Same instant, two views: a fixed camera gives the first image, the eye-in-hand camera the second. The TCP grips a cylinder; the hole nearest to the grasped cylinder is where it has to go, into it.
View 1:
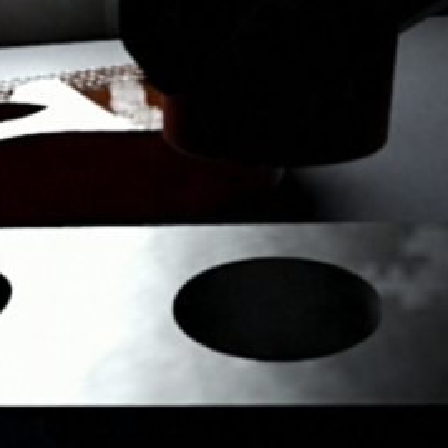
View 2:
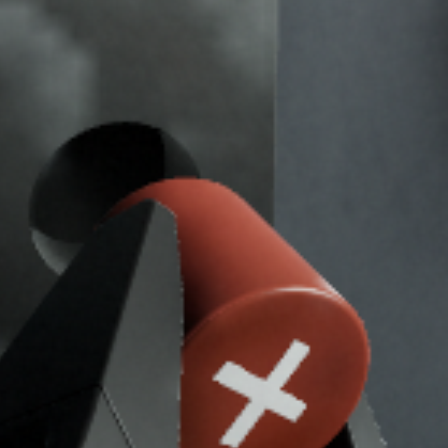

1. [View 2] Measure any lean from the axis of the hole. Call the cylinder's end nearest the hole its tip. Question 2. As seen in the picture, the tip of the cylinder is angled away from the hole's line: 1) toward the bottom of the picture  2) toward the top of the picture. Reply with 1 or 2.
2
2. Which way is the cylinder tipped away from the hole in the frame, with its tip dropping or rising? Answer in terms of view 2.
rising
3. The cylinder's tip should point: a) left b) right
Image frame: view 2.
b
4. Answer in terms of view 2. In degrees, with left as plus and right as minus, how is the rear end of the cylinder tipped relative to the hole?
-2°
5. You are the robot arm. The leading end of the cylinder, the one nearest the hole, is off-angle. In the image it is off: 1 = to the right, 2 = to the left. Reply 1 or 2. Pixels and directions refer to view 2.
2
